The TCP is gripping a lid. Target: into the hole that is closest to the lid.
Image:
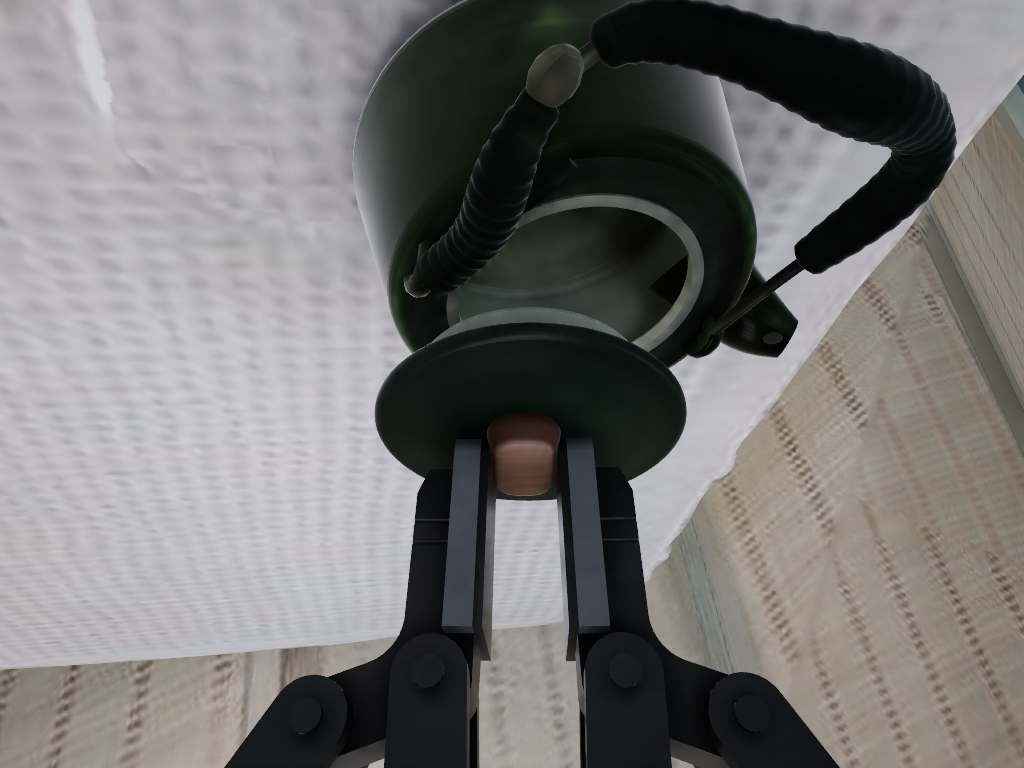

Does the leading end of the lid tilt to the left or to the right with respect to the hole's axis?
Right
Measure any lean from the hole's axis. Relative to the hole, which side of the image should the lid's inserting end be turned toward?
Left
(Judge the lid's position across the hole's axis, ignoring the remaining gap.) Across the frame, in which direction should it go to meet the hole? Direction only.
right
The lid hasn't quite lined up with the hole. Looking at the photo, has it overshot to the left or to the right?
It has overshot to the left.
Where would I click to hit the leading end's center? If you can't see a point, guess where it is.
x=529, y=379
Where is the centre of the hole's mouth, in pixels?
x=576, y=302
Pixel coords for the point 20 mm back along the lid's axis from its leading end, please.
x=530, y=462
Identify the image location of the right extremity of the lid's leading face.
x=642, y=367
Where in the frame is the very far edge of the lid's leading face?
x=546, y=437
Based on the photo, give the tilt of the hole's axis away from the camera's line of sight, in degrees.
47.9 deg
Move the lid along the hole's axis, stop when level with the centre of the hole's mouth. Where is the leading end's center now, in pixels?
x=515, y=310
